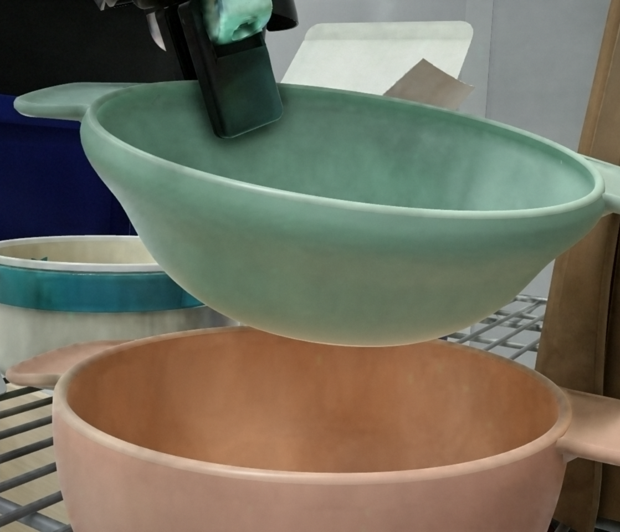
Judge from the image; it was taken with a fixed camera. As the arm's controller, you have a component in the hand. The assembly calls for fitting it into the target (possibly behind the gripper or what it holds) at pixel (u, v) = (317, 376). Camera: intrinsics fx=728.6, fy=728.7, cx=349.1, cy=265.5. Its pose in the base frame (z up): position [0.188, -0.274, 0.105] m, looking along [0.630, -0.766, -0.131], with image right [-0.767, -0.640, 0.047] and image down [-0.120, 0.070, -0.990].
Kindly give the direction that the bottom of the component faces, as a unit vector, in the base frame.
[0.23, -0.14, -0.96]
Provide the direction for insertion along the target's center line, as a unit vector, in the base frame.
[0.00, 0.00, -1.00]
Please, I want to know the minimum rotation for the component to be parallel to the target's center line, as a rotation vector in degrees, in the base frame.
[8, 13, 0]
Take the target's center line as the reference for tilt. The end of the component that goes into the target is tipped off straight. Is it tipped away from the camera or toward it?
away
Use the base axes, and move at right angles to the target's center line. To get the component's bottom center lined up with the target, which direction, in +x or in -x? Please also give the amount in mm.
-x, 7 mm
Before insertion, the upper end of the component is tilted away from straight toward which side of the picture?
Right
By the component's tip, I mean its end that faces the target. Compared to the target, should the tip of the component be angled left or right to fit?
Right.
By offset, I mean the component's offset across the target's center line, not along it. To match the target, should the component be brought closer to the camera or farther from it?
Closer
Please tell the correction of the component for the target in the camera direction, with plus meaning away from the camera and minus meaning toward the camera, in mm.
-13 mm
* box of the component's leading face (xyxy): [172, 221, 483, 351]
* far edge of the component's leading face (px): x=334, y=224
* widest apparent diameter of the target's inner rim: 493 px
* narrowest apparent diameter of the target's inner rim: 146 px
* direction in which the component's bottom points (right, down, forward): [-0.14, 0.92, 0.38]
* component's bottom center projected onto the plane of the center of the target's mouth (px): x=326, y=362
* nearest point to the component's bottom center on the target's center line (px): x=321, y=282
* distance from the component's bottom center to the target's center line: 14 mm
